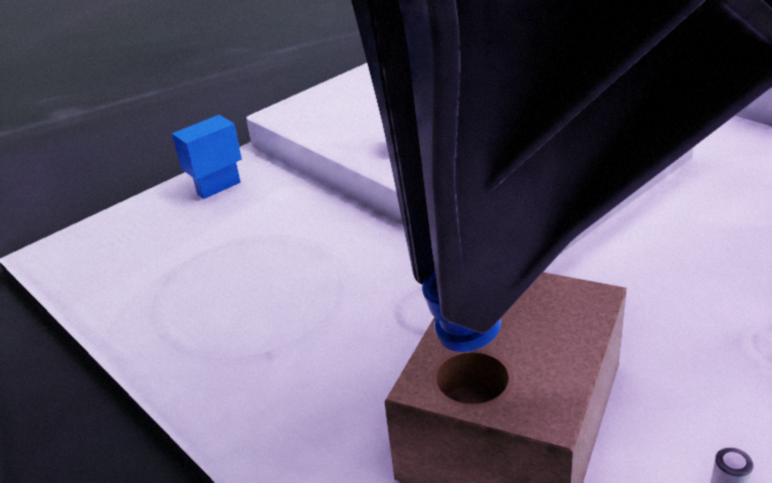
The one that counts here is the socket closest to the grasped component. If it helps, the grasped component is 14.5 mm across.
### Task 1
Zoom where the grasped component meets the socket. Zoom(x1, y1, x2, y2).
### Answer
zoom(370, 303, 550, 483)
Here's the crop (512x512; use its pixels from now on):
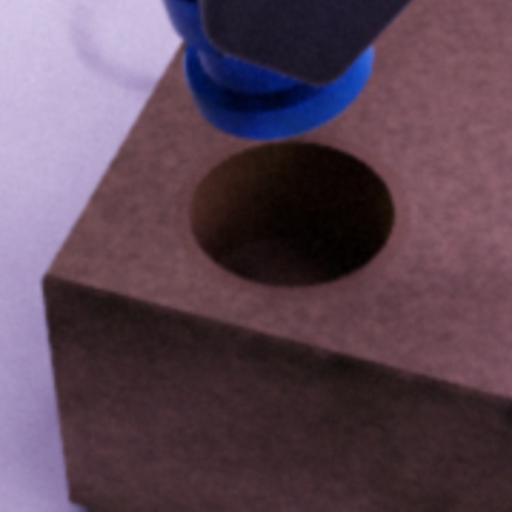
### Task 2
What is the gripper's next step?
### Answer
Swing the grasped component's back end 12° to the right and 5° further from the camera, pivoting on its bottom. Then guide it straight in.
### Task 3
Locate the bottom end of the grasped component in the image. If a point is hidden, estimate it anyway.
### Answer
(283, 73)
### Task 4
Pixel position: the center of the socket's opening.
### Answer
(291, 211)
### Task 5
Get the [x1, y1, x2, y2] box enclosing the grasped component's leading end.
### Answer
[193, 5, 374, 144]
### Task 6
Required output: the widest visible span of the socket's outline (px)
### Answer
205 px
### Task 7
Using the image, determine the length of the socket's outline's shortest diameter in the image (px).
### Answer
145 px
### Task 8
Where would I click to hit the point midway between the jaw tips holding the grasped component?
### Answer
(223, 11)
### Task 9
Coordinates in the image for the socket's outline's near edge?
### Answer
(294, 287)
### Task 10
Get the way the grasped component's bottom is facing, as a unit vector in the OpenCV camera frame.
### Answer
[0.31, 0.74, 0.60]
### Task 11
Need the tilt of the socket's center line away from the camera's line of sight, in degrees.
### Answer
45°
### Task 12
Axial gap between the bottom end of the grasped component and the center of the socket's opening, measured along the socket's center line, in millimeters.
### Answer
15.5 mm
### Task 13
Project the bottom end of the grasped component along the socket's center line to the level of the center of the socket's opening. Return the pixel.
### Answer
(288, 216)
